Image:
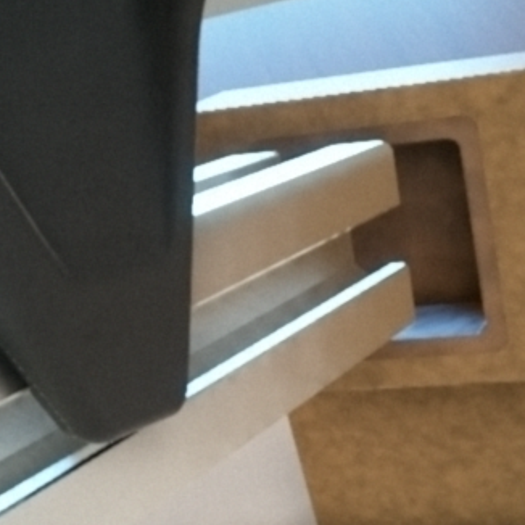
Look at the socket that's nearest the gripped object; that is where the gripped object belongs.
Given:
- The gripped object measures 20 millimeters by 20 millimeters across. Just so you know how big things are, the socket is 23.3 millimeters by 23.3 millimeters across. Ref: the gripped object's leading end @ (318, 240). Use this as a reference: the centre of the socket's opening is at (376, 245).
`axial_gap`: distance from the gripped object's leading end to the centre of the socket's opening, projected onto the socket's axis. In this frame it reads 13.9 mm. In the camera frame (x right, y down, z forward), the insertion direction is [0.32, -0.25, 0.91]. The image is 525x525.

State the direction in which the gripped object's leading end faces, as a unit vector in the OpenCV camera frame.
[0.41, -0.20, 0.89]
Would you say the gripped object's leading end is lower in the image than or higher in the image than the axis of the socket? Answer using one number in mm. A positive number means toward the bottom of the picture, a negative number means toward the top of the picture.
-4
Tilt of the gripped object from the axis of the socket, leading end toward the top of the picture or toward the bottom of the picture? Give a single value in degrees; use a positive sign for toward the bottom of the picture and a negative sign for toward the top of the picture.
2
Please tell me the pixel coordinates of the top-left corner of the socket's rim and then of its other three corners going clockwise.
(267, 158), (458, 136), (487, 333), (300, 345)
